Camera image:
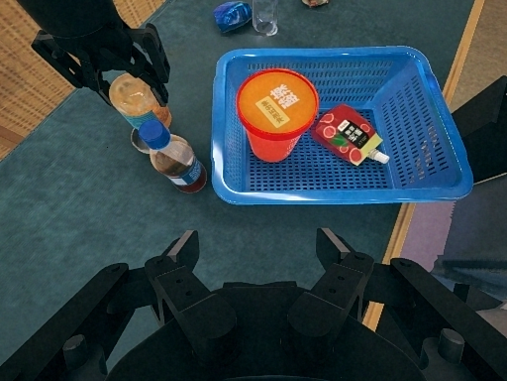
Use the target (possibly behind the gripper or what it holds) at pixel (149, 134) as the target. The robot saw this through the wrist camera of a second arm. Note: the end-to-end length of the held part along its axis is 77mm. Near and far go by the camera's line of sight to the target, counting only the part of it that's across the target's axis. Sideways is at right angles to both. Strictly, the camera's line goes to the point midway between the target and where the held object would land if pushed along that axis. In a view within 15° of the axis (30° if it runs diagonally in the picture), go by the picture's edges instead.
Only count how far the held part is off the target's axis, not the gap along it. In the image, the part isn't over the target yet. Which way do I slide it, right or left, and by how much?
Left, 22.0 mm

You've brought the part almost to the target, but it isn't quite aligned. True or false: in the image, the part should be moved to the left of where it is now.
True
